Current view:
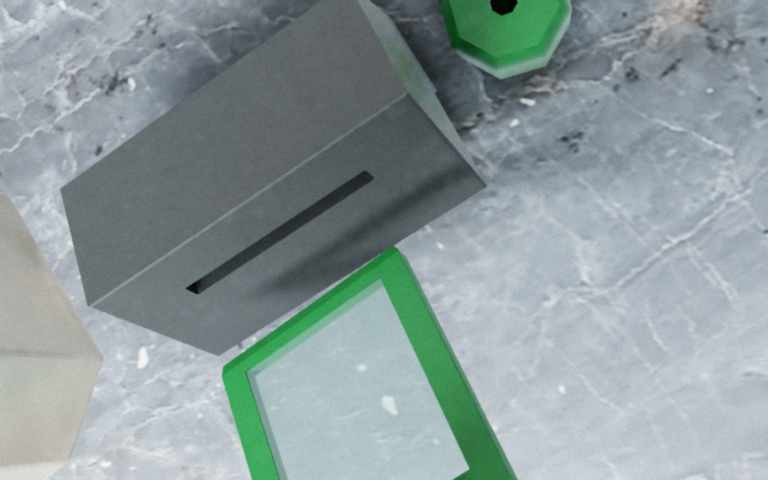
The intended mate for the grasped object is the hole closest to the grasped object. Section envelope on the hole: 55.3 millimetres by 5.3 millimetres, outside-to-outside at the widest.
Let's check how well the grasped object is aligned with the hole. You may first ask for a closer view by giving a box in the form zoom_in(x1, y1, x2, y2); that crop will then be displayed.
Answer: zoom_in(40, 10, 500, 470)
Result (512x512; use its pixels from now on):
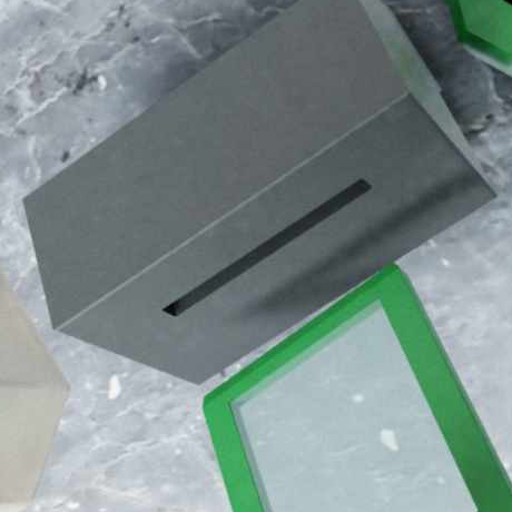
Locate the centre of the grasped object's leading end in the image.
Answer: (298, 332)
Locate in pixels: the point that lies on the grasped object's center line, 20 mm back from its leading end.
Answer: (327, 408)
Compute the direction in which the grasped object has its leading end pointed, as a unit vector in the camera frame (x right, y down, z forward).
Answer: [-0.35, -0.72, 0.60]
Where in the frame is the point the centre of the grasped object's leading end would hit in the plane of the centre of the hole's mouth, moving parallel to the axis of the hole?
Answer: (269, 259)
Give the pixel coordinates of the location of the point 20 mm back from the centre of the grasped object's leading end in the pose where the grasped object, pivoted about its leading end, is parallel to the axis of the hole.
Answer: (329, 412)
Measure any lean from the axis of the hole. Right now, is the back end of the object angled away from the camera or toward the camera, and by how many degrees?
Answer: Toward the camera, 6 degrees
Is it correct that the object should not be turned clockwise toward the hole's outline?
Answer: No
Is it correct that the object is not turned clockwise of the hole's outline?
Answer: Yes
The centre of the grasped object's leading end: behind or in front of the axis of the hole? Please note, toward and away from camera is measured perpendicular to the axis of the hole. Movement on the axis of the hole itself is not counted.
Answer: Behind
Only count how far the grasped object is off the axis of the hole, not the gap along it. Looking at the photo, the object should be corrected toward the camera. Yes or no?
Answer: Yes
